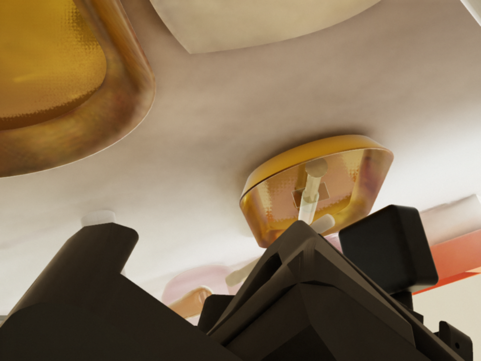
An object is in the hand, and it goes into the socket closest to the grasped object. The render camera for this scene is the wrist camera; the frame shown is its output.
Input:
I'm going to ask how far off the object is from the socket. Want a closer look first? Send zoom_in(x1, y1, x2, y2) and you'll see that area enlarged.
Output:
zoom_in(190, 230, 290, 330)
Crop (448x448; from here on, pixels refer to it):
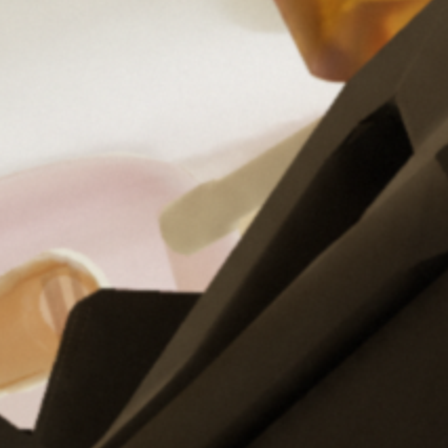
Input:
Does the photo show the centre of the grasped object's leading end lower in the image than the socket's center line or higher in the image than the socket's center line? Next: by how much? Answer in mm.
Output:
higher, 0.3 mm
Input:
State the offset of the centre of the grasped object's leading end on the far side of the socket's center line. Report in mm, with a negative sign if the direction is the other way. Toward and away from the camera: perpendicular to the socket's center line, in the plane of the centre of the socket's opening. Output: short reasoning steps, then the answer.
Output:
Leading end at (181, 229), socket at (65, 307)
Gap along the axis ≈ 14.7 mm
Pushed straight in, it lands at (83, 292)
Its miss has a component of 22.4 px away from the camera
Scale that way ≈ 10.74 px/mm
Offset = 22.4 / 10.74 = 2.1 mm
Answer: 2.1
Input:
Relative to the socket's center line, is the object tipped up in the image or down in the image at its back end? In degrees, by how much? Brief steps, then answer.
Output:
Leading end at (181, 229)
10 mm back along its center line: (255, 183)
If it were straight, that would be at (255, 182)
The difference has a component of 1.4 px down in the image
At about 14.32 px/mm, that's 1.4 / 14.32 = 0.1 mm
Its back end leans asin(0.1 / 10) = 1° that way, so its leading end points up in the image
Answer: down, 1°
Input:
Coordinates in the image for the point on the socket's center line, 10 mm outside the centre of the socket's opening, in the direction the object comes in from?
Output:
(131, 265)
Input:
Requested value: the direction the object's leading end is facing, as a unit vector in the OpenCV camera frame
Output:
[-0.54, 0.45, 0.71]
